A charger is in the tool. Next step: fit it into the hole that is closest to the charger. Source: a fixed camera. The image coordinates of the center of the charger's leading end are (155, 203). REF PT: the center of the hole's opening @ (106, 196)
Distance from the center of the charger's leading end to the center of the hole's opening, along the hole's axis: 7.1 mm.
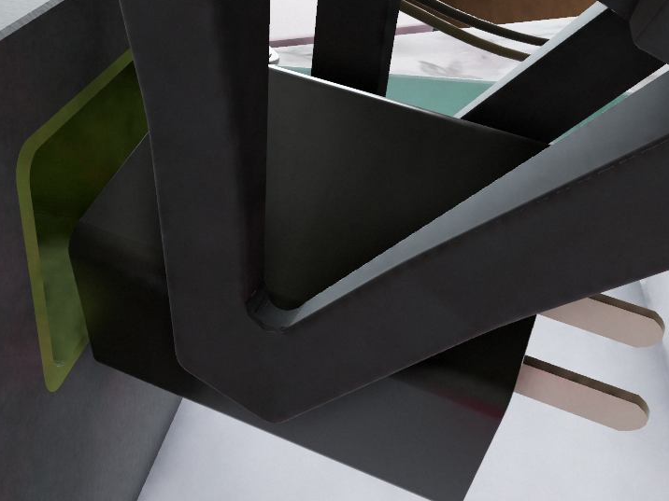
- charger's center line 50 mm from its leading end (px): (509, 326)
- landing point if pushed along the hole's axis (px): (108, 197)
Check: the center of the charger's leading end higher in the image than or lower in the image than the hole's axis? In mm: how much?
0 mm
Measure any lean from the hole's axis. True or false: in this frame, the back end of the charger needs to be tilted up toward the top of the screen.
True
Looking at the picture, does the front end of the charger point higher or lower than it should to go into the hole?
higher
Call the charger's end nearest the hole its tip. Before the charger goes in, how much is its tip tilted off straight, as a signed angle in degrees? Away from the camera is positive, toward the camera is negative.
+5°
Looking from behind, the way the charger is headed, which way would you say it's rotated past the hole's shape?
Counterclockwise.
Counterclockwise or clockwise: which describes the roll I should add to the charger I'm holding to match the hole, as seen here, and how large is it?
Clockwise, 19°.
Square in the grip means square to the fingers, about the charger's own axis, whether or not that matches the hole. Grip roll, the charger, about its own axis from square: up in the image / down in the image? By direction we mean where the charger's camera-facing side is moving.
down
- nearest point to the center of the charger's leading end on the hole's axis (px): (154, 202)
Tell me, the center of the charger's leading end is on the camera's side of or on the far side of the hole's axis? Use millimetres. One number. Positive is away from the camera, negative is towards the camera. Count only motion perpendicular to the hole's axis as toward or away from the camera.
1
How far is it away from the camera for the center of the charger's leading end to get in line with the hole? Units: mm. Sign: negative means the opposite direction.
-1
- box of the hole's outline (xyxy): [26, 43, 159, 377]
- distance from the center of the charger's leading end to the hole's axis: 1 mm
